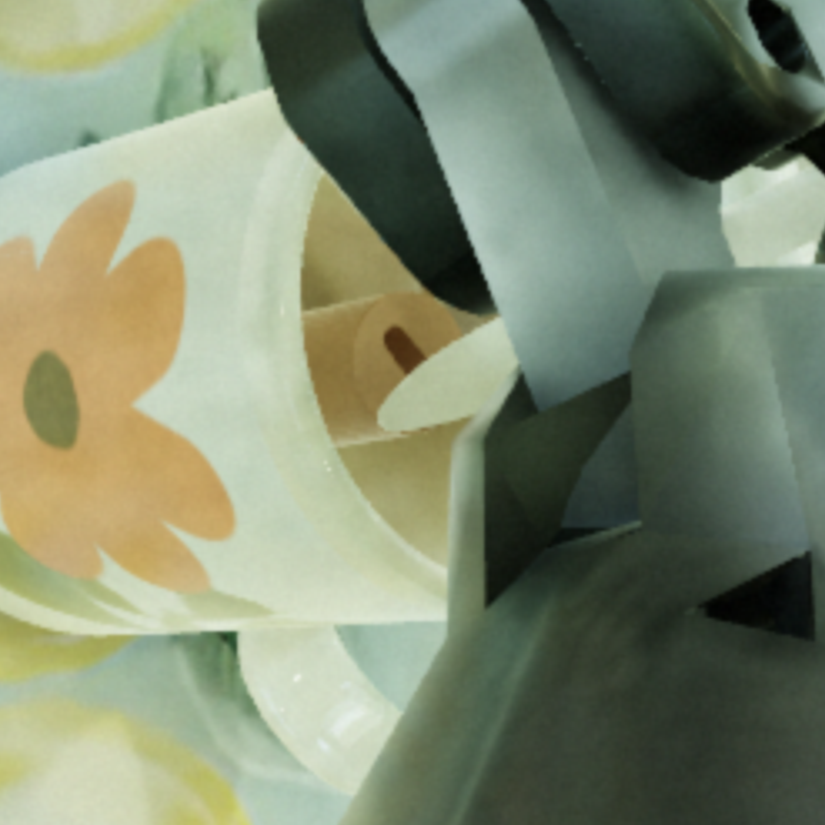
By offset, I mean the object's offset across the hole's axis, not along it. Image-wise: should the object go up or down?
Up
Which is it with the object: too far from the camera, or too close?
Too close to the camera, 16 mm.
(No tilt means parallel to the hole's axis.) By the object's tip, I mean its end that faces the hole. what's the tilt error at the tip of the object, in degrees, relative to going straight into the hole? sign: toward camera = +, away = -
+4.4°
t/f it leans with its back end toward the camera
false
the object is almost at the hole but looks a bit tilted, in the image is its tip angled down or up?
its tip is angled down.
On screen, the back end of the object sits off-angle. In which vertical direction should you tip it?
Down
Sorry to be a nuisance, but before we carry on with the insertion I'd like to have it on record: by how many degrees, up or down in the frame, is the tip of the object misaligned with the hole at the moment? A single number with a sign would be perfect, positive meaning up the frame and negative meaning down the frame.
-13.3°
